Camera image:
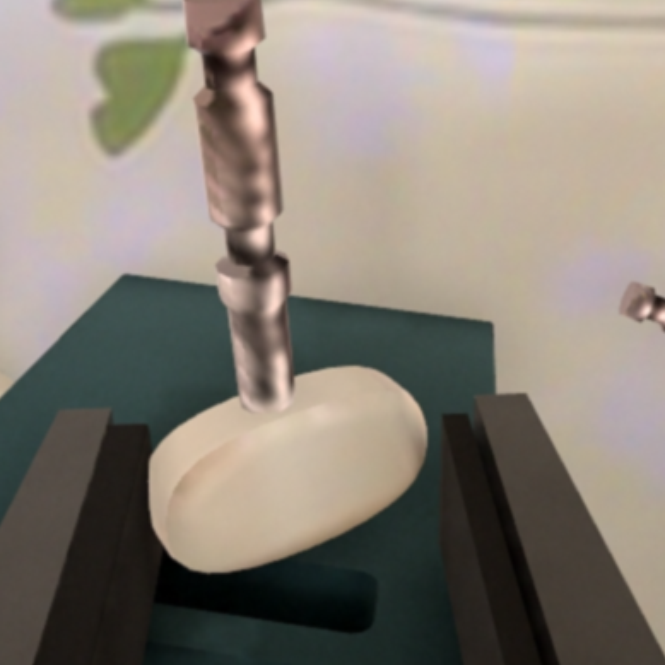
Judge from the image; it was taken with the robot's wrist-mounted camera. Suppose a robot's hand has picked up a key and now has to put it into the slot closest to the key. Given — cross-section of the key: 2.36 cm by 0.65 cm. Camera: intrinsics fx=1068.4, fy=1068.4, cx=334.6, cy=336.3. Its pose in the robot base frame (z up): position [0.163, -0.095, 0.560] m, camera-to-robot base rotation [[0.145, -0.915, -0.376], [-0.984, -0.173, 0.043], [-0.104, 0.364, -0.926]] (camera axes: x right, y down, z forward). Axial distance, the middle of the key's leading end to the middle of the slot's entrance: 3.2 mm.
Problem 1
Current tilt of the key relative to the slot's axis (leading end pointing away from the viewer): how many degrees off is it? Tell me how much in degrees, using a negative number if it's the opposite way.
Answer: +7

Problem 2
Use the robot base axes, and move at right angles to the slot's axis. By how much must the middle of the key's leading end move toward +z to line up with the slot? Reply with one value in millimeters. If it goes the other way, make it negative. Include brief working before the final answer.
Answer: Move to the right ≈ -6.1 mm, along [0.05, -0.99, -0.12]
Move away from the viewer ≈ -2.9 mm, along [-0.01, 0.12, -0.99]
z: -6.1 × -0.12 + -2.9 × -0.99 = 3.6 mm
=> +3.6

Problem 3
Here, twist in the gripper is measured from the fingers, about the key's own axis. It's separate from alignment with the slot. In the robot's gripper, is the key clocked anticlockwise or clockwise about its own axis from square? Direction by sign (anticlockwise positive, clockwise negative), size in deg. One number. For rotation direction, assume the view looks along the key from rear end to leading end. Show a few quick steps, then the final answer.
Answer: Across its leading end, its midline runs from (204, 572) to (387, 496)
Square in the fingers, that would run from (196, 541) to (402, 524)
So it's rolled about 27° anticlockwise
=> +27

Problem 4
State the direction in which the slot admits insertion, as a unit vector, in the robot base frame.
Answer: [-1.00, -0.05, 0.00]

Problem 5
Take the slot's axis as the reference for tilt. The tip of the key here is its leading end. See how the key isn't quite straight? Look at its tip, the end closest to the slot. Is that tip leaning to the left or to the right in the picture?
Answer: Right

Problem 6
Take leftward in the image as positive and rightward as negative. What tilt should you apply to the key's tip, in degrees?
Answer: 10°

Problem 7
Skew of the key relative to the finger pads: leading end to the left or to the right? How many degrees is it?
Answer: right, 3 degrees

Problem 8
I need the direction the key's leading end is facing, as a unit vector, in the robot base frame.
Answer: [-0.97, -0.21, -0.14]

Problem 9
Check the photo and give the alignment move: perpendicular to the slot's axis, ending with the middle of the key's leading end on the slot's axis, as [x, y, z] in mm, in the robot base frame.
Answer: [-0.3, 5.7, 3.6]

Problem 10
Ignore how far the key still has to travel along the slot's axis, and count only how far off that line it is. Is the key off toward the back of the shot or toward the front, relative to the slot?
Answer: Toward the back

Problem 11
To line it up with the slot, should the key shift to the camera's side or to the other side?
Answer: the camera's side

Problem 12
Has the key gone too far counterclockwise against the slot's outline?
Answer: Yes

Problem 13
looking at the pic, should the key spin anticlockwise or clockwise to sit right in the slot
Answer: clockwise

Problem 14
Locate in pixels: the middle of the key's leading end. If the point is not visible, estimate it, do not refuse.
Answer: (299, 532)

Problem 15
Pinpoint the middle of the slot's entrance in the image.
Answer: (222, 580)

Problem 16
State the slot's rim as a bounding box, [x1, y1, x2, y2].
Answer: [51, 529, 381, 636]

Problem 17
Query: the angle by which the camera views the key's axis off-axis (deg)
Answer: 51 degrees

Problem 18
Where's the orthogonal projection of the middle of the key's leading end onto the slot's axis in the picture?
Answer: (224, 547)

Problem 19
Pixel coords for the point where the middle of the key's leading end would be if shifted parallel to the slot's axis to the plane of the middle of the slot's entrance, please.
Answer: (296, 565)

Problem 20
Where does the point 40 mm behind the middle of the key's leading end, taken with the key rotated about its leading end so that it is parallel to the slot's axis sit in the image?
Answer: (345, 42)
